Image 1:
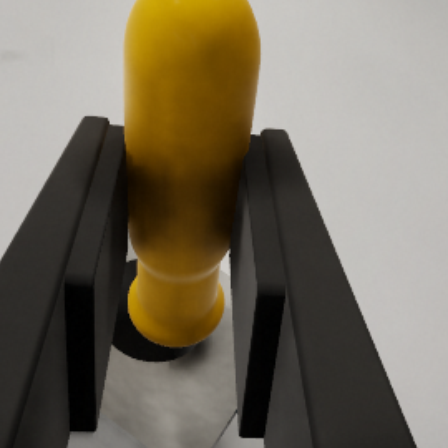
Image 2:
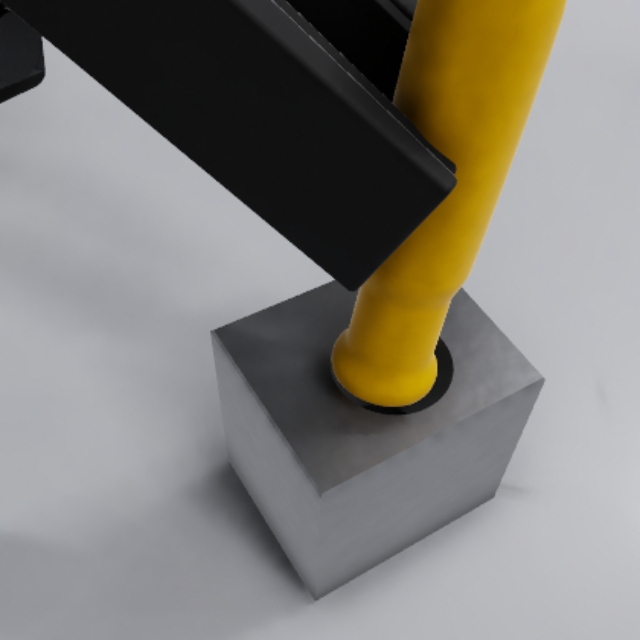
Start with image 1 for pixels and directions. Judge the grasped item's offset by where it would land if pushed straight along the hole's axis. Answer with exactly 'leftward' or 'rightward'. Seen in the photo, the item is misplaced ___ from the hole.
rightward

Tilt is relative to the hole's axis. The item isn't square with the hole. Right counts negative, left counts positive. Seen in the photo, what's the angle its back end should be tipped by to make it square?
-11°
